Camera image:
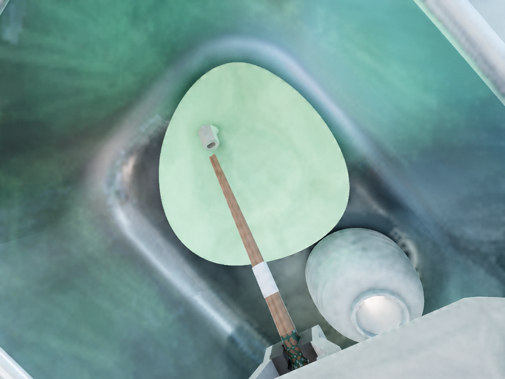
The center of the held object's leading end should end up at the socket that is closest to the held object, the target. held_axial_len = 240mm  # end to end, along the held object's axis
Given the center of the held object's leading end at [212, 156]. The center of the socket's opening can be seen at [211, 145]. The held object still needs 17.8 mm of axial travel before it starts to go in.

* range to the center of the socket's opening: 24.6 cm
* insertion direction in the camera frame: [-0.33, -0.81, 0.48]
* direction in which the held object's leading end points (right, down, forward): [-0.39, -0.79, 0.47]
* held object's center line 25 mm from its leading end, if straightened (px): [218, 175]
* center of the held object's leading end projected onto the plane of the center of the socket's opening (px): [208, 144]
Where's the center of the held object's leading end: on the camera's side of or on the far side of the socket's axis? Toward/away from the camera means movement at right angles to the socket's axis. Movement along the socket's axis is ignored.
camera's side
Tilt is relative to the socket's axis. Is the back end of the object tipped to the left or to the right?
right
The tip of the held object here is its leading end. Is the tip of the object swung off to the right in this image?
No.
